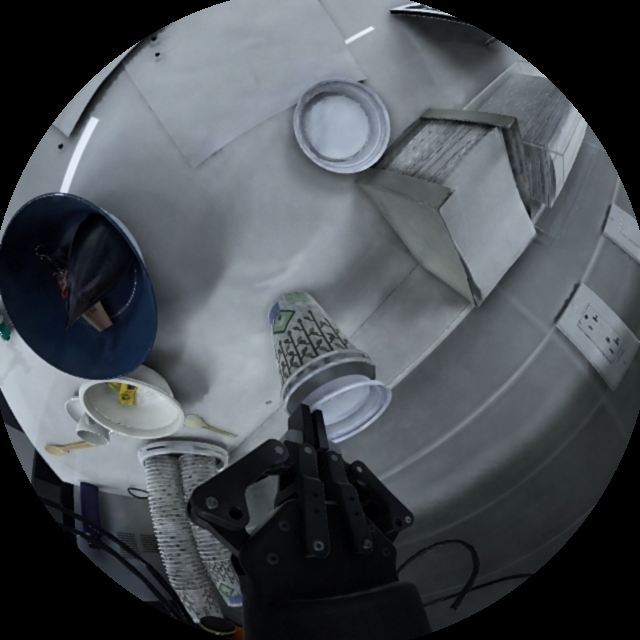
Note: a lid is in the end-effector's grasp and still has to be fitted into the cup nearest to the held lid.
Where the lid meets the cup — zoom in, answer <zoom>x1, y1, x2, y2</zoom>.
<zoom>270, 320, 420, 470</zoom>
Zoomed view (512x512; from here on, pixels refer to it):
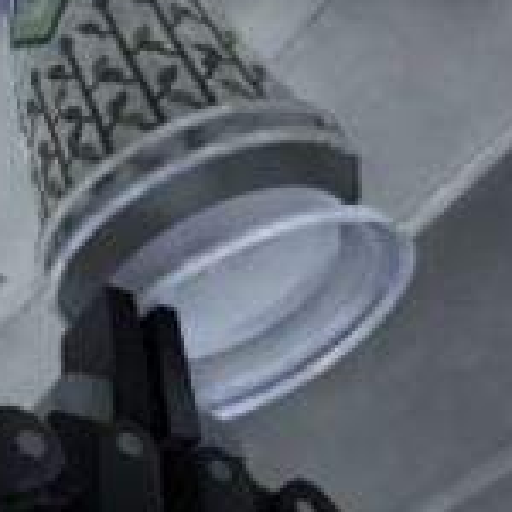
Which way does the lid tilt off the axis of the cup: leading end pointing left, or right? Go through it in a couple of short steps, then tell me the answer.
Leading end at (223, 282)
20 mm back along its center line: (257, 343)
If it were straight, that would be at (256, 345)
The difference has a component of 2.5 px right
At about 4.03 px/mm, that's 2.5 / 4.03 = 0.6 mm
Its tail end leans asin(0.6 / 20) = 2° that way, so its leading end points left
Answer: Left
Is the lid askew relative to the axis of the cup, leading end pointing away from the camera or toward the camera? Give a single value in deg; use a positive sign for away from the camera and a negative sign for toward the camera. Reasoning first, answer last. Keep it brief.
If it were straight, the lid would be seen about 66° from end-on
It's seen about 63° from end-on
Its tail end leans 66 - 63 = 3° toward the camera, so its leading end points away from the camera
Answer: 3
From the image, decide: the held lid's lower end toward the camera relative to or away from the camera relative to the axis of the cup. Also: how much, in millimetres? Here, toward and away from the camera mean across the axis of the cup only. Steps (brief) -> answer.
Leading end at (223, 282), cup at (215, 253)
Gap along the axis ≈ 5.4 mm
Pushed straight in, it lands at (215, 265)
Its miss has a component of 11.1 px away from the camera
Scale that way ≈ 1.63 px/mm
Offset = 11.1 / 1.63 = 6.8 mm
Answer: Away, 6.8 mm
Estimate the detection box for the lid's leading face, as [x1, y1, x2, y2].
[89, 185, 346, 359]
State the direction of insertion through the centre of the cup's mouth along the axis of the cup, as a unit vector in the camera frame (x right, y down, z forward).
[-0.37, -0.62, 0.69]
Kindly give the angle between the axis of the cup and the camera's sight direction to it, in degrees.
64°
